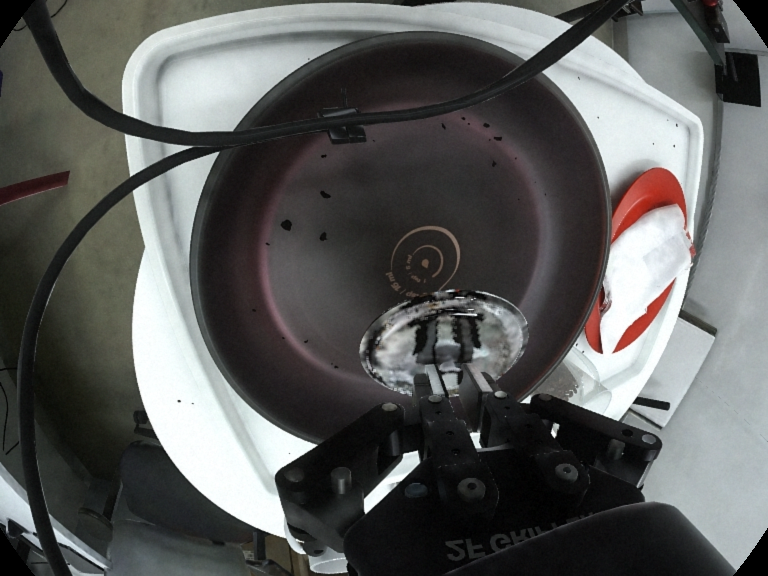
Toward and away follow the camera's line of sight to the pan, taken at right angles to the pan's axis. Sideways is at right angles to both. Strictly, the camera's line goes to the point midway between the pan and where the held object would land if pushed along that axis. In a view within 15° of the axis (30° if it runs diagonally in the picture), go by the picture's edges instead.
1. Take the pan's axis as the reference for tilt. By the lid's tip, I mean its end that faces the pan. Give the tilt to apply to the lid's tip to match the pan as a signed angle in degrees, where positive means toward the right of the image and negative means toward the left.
-22°
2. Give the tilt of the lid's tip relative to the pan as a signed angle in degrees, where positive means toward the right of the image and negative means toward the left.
+22°
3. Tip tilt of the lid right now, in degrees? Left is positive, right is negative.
-22°
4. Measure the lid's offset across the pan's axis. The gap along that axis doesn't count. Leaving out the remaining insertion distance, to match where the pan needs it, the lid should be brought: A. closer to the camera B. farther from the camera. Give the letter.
A
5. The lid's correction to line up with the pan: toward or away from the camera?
Toward
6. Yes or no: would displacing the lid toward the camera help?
Yes
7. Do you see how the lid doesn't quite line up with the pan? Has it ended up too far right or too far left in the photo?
It's ended up too far left.
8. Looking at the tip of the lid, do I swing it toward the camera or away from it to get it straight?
Away
